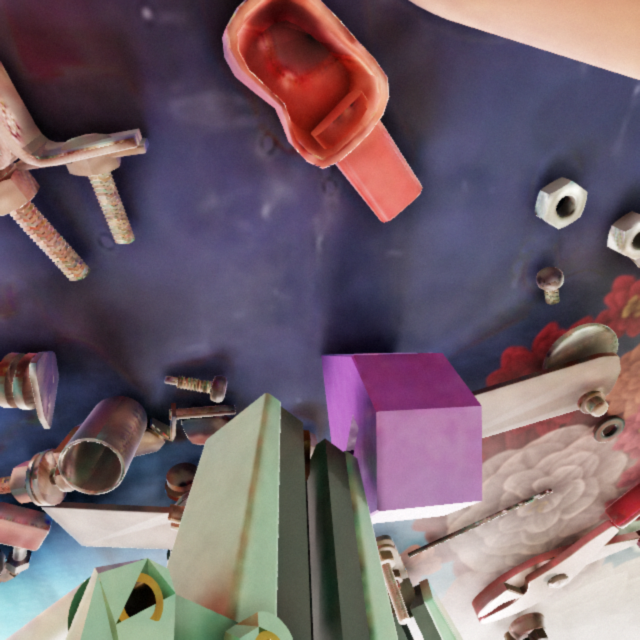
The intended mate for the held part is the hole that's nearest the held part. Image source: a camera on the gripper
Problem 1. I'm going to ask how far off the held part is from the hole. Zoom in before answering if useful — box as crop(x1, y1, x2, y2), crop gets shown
crop(260, 390, 390, 520)
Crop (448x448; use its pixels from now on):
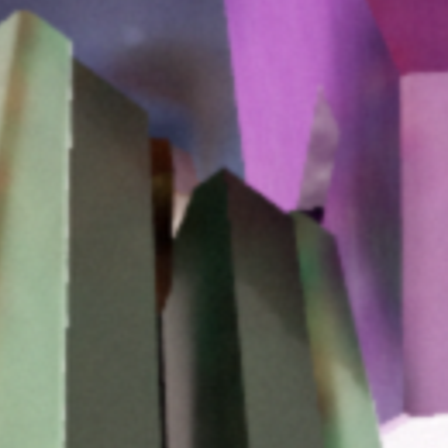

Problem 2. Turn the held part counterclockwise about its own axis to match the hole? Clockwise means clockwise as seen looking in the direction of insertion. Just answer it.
No

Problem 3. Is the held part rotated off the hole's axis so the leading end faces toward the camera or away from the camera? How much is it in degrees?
6 degrees toward

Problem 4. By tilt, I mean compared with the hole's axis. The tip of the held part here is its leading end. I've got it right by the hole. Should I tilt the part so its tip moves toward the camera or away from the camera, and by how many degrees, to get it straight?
Tip away from the camera, 6°

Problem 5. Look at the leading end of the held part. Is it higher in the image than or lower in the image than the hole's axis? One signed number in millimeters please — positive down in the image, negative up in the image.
+3

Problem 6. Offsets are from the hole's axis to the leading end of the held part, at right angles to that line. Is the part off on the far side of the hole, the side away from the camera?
No

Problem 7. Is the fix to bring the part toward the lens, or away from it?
Away from the lens, 8 mm.
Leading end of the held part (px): x=169, y=227
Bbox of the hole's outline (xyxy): [295, 80, 339, 266]
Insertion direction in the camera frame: [0.97, -0.01, 0.23]
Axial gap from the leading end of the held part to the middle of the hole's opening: 14 mm
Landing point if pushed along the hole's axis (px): x=352, y=213
